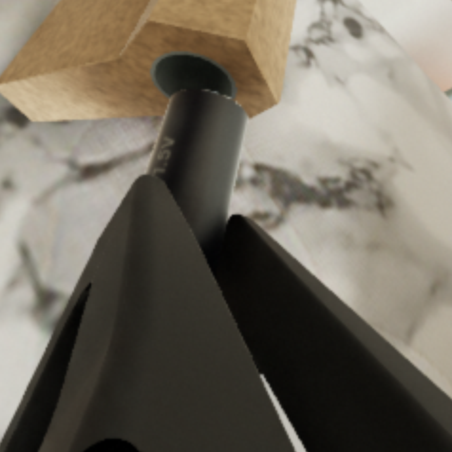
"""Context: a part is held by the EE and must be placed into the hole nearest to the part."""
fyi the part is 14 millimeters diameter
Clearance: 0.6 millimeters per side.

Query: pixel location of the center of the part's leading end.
[208, 108]
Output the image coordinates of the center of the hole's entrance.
[192, 82]
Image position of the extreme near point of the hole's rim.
[199, 57]
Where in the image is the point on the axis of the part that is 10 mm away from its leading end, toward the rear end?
[194, 161]
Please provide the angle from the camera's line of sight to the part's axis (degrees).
63
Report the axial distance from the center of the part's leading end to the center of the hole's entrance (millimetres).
6
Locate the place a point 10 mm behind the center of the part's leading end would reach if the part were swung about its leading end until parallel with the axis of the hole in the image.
[193, 157]
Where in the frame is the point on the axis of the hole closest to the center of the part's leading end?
[183, 106]
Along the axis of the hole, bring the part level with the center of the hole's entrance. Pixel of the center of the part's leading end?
[216, 84]
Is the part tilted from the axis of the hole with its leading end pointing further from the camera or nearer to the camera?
nearer
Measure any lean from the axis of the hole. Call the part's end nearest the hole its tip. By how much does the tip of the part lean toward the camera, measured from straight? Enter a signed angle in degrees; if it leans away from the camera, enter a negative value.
8°
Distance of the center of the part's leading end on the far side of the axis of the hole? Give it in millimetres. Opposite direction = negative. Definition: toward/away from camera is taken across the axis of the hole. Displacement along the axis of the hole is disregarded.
-2
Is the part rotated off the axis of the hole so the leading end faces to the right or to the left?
left
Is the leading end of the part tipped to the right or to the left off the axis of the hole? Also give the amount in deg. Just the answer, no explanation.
2° left
